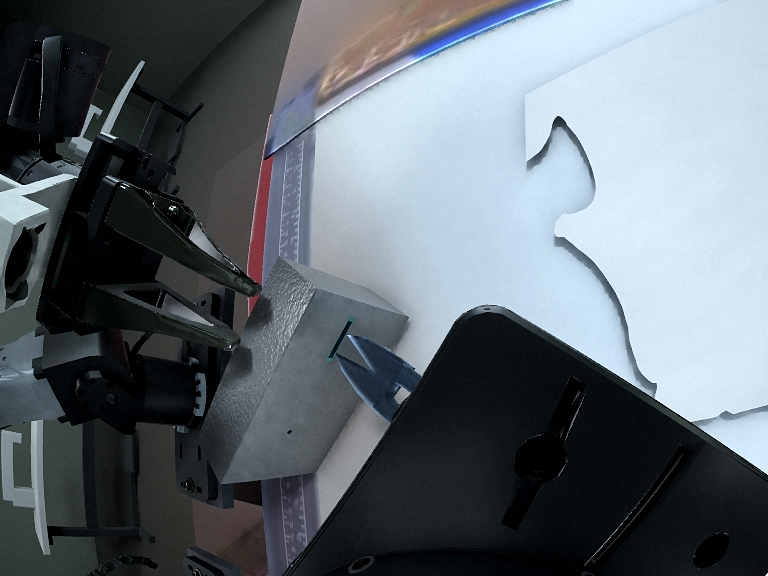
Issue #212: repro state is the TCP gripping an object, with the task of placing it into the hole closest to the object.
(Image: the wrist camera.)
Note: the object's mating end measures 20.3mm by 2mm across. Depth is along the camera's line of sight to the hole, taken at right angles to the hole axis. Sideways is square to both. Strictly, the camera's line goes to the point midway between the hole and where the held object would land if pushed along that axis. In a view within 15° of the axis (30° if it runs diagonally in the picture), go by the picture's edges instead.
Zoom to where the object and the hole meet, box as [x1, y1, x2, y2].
[280, 230, 450, 400]
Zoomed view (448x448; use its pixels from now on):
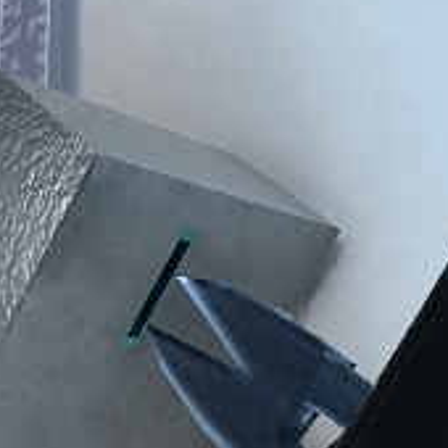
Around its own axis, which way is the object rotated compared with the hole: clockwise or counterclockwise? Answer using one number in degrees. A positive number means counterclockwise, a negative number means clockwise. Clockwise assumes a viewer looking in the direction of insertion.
-7
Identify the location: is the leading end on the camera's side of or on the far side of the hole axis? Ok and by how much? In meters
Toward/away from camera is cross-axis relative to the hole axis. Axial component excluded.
camera's side, 0.0097 m
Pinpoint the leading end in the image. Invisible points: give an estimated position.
[164, 300]
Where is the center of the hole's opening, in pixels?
[158, 289]
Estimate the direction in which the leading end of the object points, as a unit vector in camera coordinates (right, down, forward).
[-0.67, -0.45, 0.59]
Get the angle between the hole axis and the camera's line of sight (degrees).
51 degrees
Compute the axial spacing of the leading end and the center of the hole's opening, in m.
0.0102 m
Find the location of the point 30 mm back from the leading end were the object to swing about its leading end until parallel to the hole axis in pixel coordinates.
[277, 402]
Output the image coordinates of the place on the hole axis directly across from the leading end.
[191, 319]
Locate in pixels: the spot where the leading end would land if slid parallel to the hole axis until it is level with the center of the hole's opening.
[130, 269]
